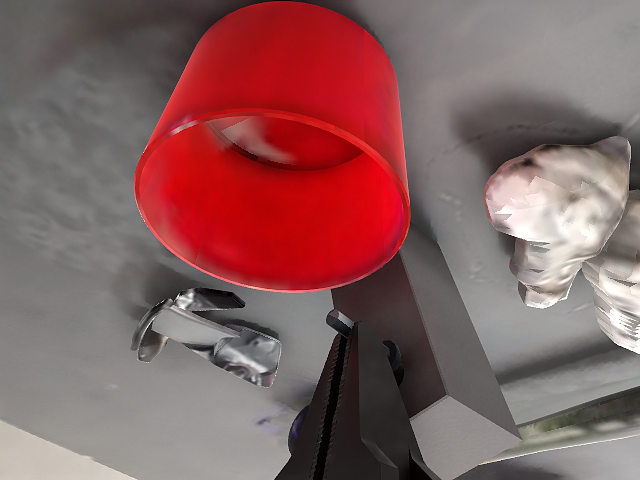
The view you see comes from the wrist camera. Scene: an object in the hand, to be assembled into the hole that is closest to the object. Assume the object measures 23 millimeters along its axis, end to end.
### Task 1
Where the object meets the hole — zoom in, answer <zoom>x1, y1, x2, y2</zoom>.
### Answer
<zoom>270, 260, 430, 420</zoom>
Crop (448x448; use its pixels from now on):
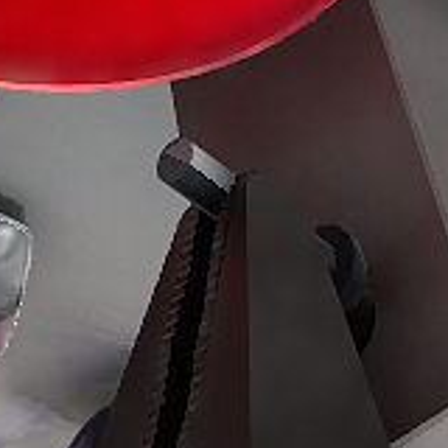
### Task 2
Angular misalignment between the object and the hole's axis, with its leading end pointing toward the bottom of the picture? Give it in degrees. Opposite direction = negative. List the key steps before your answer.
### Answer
Leading end at x=346, y=286
20 mm back along its center line: x=187, y=168
If it were straight, that would be at x=177, y=183
The difference has a component of 18.1 px toward the top of the picture
At about 13.13 px/mm, that's 18.1 / 13.13 = 1.4 mm
Its back end leans asin(1.4 / 20) = 4° that way, so its leading end points toward the bottom of the picture
Final answer: +4
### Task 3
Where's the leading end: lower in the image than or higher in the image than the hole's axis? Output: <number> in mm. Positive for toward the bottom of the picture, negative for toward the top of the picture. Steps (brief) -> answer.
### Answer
Leading end at x=346, y=286, hole at x=338, y=324
Gap along the axis ≈ 1.4 mm
Pushed straight in, it lands at x=357, y=292
Its miss has a component of 37.5 px toward the top of the picture
Scale that way ≈ 12.13 px/mm
Offset = 37.5 / 12.13 = 3.1 mm
Final answer: -3.1
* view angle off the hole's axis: 48 degrees
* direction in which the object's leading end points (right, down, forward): [0.68, 0.56, 0.48]
